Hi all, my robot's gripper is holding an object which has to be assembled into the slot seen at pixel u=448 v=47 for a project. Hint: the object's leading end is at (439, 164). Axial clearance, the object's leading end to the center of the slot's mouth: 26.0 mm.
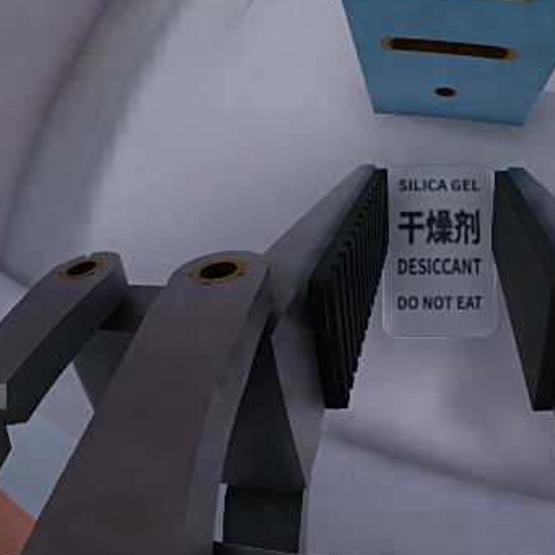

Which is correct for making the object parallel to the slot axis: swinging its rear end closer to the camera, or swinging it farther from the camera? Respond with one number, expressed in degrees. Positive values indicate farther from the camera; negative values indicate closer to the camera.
4
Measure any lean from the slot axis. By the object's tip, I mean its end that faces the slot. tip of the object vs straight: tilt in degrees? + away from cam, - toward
+4°
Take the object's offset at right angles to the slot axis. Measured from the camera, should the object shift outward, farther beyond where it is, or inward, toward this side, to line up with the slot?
Inward
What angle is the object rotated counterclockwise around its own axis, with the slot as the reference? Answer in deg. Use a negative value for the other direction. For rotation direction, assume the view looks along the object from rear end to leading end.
0
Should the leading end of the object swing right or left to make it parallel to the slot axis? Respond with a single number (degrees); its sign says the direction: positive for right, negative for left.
5
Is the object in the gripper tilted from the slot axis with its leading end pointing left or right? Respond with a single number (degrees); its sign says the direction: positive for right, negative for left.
-5
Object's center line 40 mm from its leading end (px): (439, 317)
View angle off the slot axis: 59°
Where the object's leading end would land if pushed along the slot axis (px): (447, 78)
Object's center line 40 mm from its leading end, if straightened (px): (425, 316)
